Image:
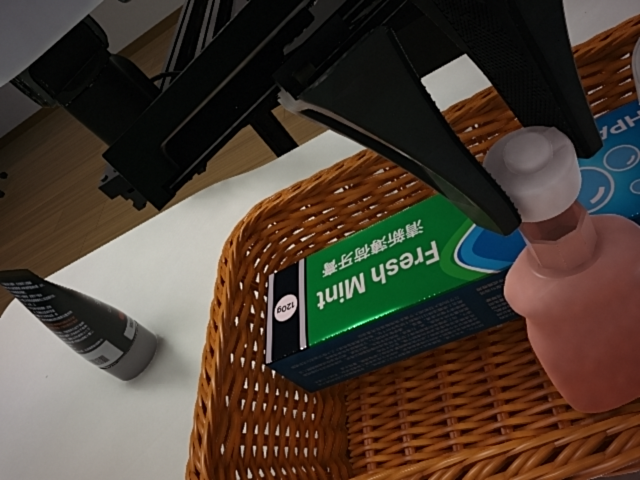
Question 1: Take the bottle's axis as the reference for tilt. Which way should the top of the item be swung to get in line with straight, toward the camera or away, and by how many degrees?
Away from the camera, 8°

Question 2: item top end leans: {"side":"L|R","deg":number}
{"side":"R","deg":3}

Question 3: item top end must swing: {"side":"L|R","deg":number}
{"side":"L","deg":3}

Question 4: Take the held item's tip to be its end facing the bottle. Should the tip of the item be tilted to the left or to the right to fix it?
The tip should be tilted to the right.

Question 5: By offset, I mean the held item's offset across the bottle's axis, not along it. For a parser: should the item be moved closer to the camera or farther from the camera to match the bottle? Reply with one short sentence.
It should be moved closer to the camera.

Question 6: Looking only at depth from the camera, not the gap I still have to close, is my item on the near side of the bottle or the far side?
It's on the far side.

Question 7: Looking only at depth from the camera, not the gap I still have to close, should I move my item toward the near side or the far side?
Toward the near side.
